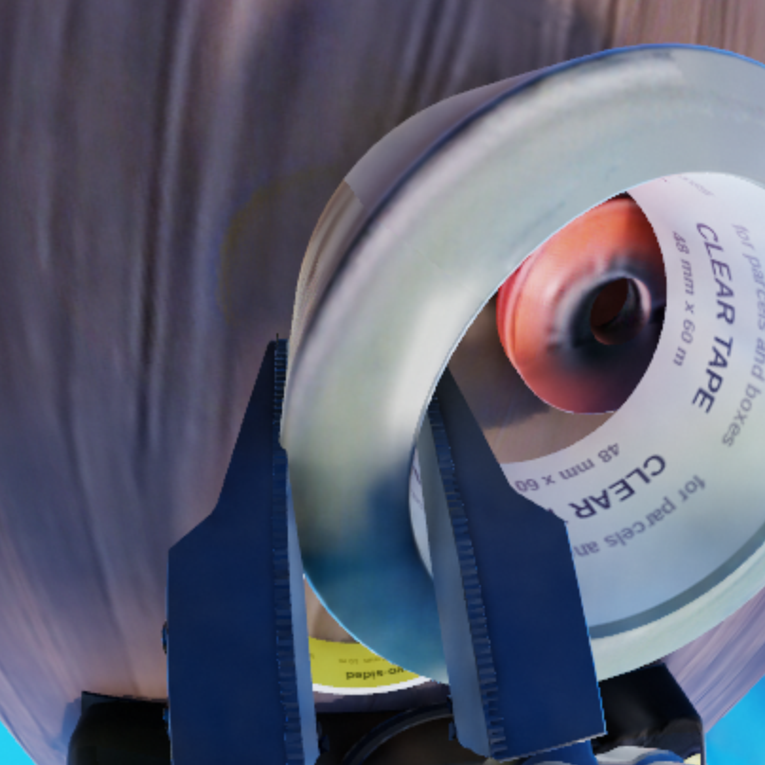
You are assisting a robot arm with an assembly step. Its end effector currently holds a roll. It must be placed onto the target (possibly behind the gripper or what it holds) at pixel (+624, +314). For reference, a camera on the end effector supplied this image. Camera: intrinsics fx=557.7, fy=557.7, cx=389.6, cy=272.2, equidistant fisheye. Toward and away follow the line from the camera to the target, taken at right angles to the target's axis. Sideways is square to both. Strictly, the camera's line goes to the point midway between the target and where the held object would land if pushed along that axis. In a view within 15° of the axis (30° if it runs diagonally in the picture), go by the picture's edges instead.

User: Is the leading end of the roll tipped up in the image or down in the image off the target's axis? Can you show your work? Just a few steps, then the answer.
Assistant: Leading end at (531, 321)
50 mm back along its center line: (634, 411)
If it were straight, that would be at (630, 435)
The difference has a component of 21.0 px up in the image
At about 5.79 px/mm, that's 21.0 / 5.79 = 3.6 mm
Its tail end leans asin(3.6 / 50) = 4° that way, so its leading end points down in the image
So: down
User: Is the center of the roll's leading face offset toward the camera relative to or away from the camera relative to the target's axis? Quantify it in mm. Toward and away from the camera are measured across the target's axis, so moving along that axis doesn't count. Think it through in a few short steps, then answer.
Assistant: Leading end at (531, 321), target at (624, 314)
Gap along the axis ≈ 8.8 mm
Pushed straight on, it lands at (519, 308)
Its miss has a component of 82.3 px toward the camera
Scale that way ≈ 2.97 px/mm
Offset = 82.3 / 2.97 = 27.7 mm
So: toward, 27.7 mm
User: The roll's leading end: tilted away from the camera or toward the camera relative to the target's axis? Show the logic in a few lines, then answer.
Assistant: If it were straight, the roll would be seen about 33° from end-on
It's seen about 29° from end-on
Its tail end leans 33 - 29 = 4° toward the camera, so its leading end points away from the camera
So: away
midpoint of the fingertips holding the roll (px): (344, 340)
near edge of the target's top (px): (549, 241)
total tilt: 6 deg
